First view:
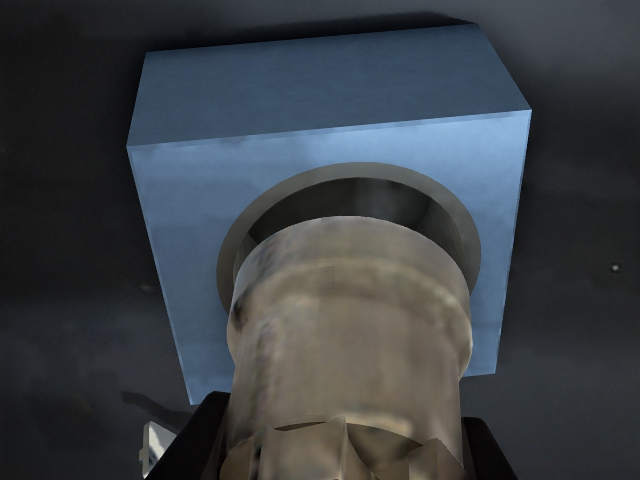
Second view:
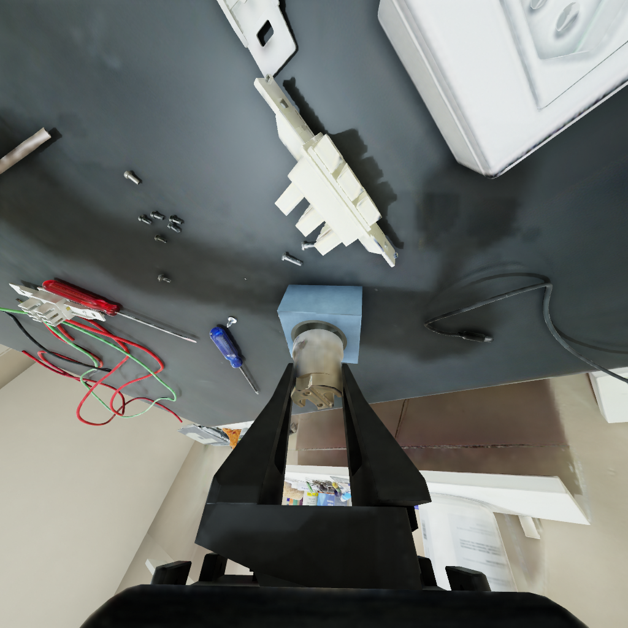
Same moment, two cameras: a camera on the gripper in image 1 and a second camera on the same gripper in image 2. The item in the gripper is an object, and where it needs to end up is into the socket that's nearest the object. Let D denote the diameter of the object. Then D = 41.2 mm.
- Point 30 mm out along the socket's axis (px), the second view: (311, 371)
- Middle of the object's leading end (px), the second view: (317, 346)
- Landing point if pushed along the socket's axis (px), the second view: (319, 340)
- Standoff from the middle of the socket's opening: 6.6 mm
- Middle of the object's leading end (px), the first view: (351, 302)
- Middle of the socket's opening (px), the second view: (318, 340)
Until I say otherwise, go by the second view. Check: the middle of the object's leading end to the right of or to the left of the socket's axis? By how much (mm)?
0.6 mm right
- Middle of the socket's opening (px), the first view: (350, 275)
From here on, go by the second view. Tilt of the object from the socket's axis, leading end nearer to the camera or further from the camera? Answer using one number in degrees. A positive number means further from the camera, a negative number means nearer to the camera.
5
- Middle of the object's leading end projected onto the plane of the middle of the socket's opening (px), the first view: (346, 277)
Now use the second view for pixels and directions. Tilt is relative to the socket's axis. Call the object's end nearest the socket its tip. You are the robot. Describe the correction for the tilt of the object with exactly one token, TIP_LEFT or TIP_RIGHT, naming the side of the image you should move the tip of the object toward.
TIP_RIGHT
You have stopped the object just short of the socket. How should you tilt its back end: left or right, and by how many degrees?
Left, 9°
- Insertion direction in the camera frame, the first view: [-0.09, -0.62, 0.78]
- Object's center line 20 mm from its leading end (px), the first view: (344, 396)
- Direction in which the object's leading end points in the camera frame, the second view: [0.02, -0.65, 0.76]
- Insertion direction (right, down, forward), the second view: [0.18, -0.69, 0.70]
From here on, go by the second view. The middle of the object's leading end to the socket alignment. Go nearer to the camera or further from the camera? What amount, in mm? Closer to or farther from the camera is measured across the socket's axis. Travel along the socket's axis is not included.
0.4 mm further
